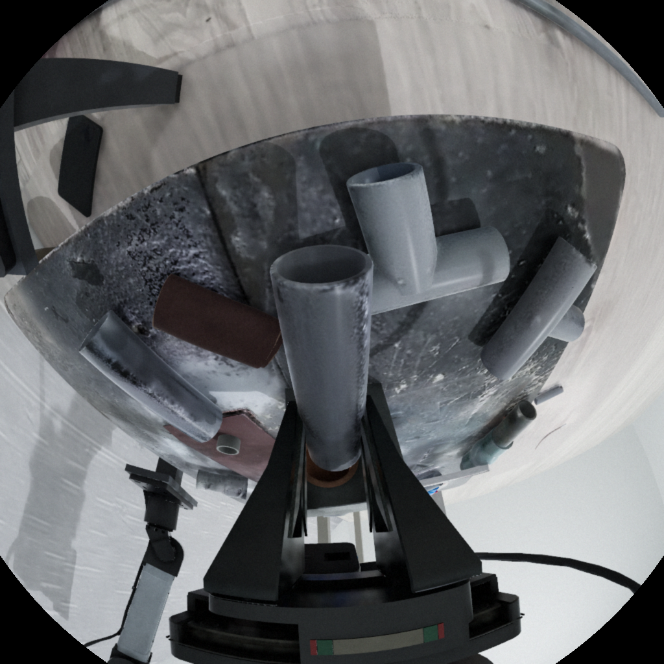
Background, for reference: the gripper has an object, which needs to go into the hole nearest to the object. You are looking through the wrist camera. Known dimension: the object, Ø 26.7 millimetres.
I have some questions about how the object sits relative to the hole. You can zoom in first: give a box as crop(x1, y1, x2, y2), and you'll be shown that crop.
crop(210, 290, 490, 570)
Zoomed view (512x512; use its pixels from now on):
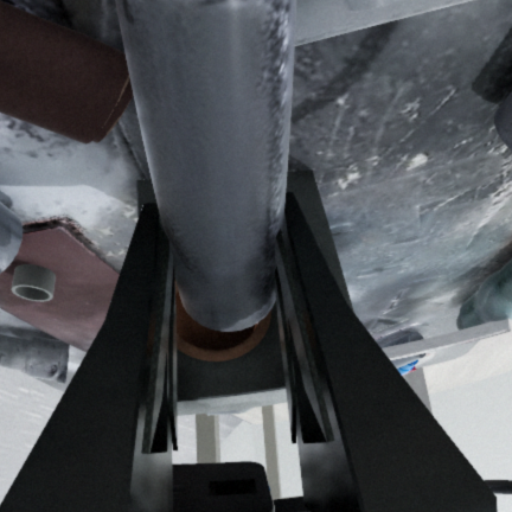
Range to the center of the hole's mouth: 15.6 cm
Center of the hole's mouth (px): [214, 306]
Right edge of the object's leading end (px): [276, 295]
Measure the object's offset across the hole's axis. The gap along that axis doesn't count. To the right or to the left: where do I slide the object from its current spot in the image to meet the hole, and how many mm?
To the left, 3 mm
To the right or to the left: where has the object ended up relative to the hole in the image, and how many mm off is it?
To the right, 3 mm
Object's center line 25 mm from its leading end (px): [224, 239]
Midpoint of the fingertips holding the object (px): [223, 218]
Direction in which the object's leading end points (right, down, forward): [0.04, 0.78, 0.62]
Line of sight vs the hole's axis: 21 degrees
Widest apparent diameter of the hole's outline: 94 px
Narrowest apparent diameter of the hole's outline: 84 px
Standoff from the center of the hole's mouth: 15 mm
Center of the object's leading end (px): [228, 288]
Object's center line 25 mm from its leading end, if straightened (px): [239, 247]
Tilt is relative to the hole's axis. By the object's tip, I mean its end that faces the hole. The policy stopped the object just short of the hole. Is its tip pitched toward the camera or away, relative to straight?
Its tip is pitched toward the camera.
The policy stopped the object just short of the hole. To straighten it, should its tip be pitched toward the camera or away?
Its tip should be pitched away from the camera.
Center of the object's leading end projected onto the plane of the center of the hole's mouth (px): [223, 307]
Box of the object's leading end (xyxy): [179, 248, 277, 332]
